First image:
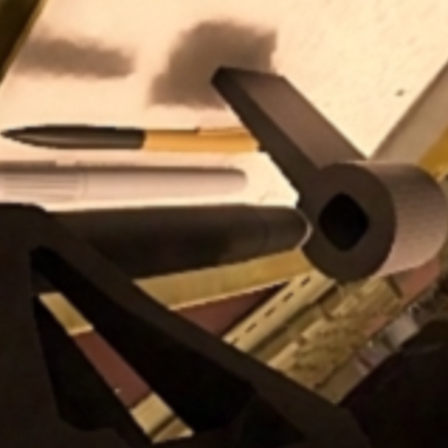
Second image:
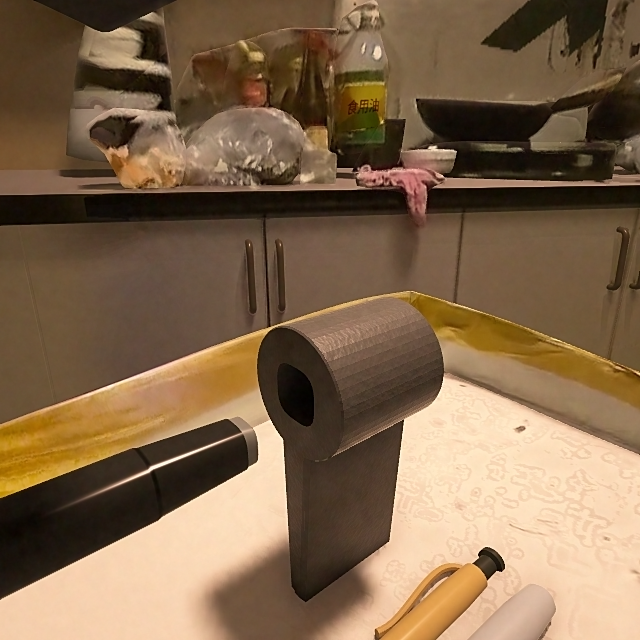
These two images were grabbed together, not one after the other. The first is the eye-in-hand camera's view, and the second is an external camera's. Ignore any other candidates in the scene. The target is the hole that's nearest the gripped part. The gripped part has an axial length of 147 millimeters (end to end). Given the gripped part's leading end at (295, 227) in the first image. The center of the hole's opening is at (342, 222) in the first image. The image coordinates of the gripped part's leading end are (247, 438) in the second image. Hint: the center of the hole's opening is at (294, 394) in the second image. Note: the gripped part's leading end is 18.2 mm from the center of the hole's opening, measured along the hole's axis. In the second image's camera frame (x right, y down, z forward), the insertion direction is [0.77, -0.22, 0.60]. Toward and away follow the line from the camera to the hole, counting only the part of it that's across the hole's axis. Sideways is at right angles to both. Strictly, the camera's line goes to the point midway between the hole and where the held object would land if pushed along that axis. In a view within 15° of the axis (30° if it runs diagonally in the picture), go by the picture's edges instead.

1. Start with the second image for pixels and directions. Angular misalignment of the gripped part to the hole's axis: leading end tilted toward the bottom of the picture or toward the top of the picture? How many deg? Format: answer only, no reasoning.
0 degrees

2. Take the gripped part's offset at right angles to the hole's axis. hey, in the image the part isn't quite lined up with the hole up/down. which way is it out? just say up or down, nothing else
down
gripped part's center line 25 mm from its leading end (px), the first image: (245, 232)
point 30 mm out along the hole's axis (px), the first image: (290, 229)
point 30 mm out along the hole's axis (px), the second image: (194, 434)
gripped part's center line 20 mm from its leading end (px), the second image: (170, 472)
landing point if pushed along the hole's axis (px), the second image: (305, 413)
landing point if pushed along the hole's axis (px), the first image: (327, 223)

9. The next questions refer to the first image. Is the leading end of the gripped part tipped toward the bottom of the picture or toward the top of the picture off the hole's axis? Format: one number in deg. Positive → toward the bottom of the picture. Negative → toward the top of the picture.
1
